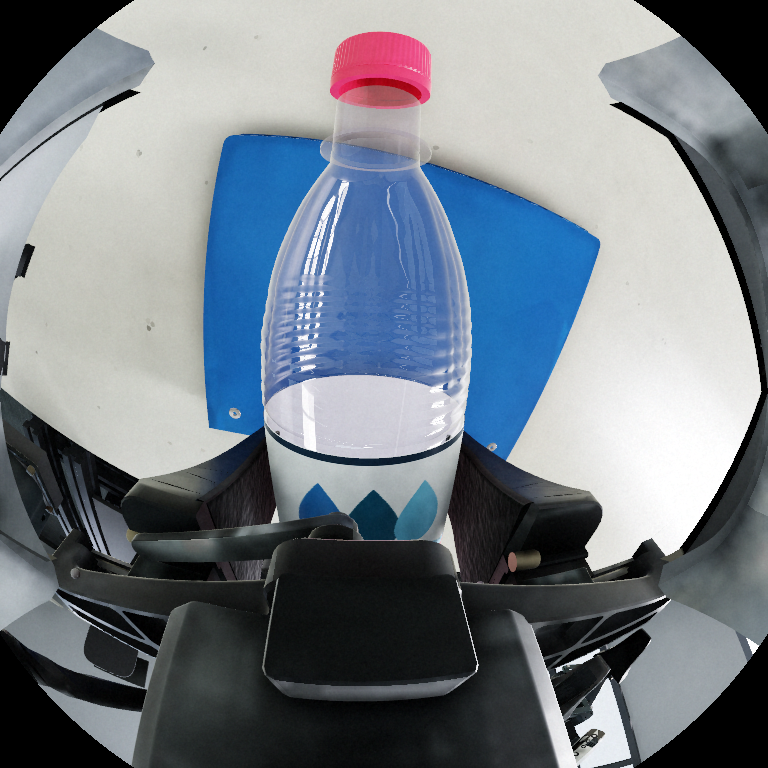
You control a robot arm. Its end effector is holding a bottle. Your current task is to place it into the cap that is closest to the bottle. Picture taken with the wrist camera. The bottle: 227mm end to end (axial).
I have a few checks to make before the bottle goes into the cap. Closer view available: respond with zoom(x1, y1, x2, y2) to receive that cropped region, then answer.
zoom(200, 0, 550, 350)
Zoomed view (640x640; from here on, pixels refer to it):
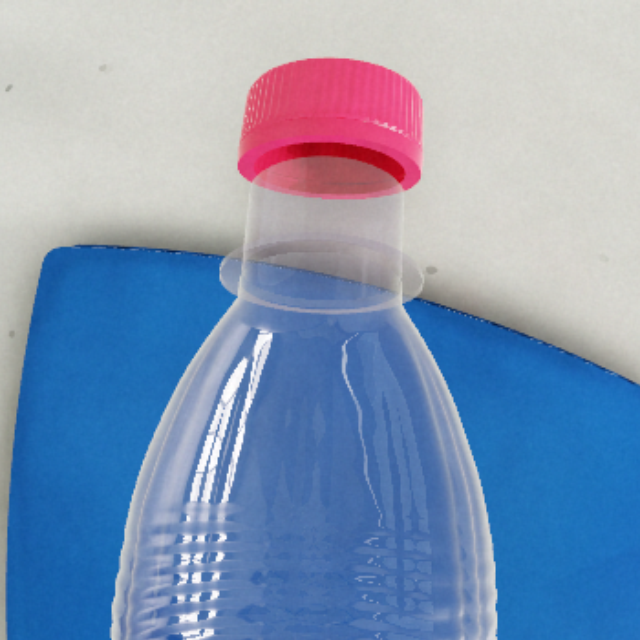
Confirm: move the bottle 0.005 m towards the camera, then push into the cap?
No. That move goes the wrong way. Swing the bottle's rear end 11 degrees away from the camera, pivoting on its leading end. Shift the bottle 0.005 m away from the camera. Then guide it straight in.
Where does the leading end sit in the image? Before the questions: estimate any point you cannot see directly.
(326, 195)
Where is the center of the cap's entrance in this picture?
(329, 170)
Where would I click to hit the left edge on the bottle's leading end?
(249, 193)
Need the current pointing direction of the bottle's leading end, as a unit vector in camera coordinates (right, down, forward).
[0.05, -0.95, -0.32]
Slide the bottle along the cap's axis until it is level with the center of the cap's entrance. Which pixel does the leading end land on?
(329, 160)
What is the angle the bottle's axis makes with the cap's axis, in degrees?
11 degrees
